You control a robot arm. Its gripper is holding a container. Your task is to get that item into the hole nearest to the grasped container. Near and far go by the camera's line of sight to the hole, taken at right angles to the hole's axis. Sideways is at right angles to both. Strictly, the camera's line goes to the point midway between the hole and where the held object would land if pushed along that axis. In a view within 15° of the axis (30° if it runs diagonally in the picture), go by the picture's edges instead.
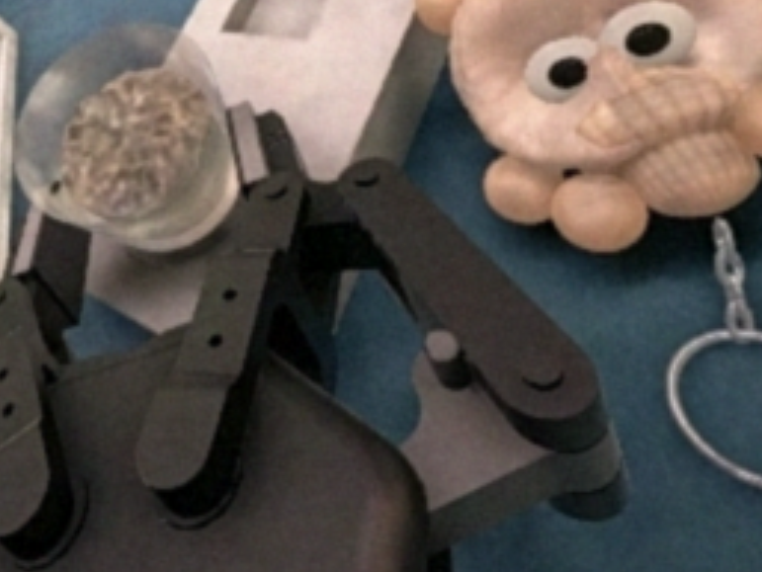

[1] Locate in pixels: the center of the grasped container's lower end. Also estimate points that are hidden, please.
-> x=169, y=176
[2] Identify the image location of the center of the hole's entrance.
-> x=181, y=186
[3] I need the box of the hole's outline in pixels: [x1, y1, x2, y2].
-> [116, 117, 255, 265]
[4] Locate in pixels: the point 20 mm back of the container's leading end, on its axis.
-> x=141, y=148
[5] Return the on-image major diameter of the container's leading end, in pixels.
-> 155
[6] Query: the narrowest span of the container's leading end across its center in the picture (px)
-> 129
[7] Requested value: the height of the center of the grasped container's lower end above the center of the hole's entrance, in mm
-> 7
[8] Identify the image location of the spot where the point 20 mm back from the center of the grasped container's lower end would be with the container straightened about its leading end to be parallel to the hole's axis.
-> x=133, y=145
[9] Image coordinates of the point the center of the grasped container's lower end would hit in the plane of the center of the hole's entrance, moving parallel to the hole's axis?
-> x=181, y=187
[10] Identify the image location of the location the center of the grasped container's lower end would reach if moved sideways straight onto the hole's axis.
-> x=169, y=176
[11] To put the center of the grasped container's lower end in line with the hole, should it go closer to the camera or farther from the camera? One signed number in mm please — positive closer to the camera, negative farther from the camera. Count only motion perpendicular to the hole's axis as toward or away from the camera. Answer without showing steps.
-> 0
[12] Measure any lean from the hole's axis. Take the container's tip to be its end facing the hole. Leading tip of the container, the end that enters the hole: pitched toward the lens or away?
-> Away
